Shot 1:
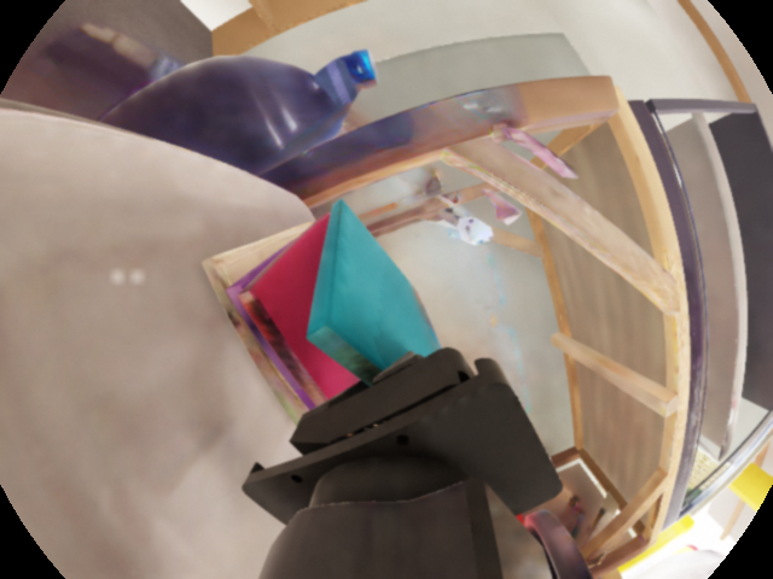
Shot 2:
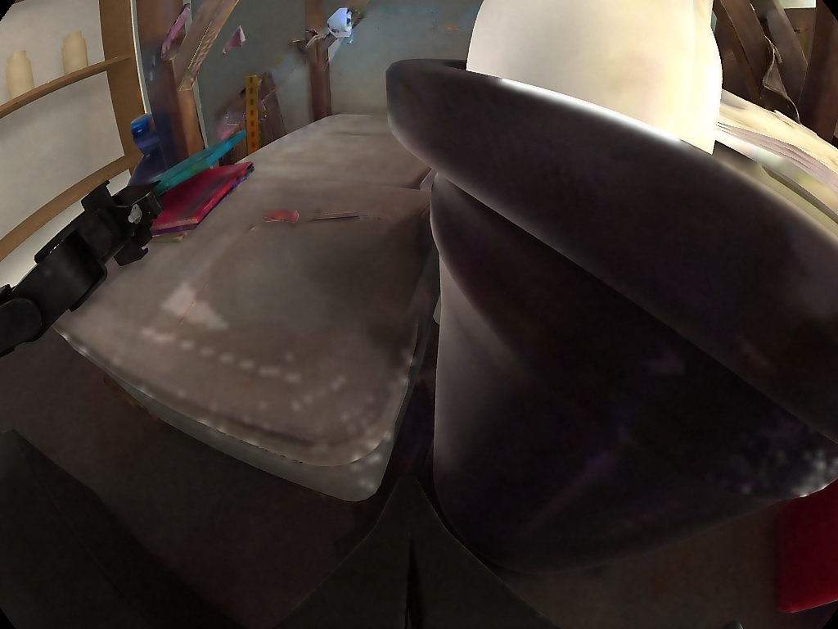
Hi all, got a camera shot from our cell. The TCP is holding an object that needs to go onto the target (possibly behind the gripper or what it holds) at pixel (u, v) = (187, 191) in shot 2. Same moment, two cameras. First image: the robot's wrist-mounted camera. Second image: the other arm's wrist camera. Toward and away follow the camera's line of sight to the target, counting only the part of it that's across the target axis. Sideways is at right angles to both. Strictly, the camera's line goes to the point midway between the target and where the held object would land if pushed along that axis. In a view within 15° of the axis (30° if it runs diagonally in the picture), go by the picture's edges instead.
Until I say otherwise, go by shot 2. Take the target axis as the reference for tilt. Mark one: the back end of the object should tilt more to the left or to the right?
right

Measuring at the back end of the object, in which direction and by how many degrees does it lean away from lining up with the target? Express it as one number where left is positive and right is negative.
+11°

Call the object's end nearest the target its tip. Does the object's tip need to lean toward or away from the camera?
It needs to lean away from the camera.

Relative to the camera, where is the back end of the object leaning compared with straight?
Away from the camera

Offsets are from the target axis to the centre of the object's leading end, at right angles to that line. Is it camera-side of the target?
Yes.

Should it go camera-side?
No.

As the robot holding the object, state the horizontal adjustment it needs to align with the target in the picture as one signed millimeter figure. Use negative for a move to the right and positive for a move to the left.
+3.9 mm

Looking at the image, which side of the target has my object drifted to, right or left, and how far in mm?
Right, 3.9 mm
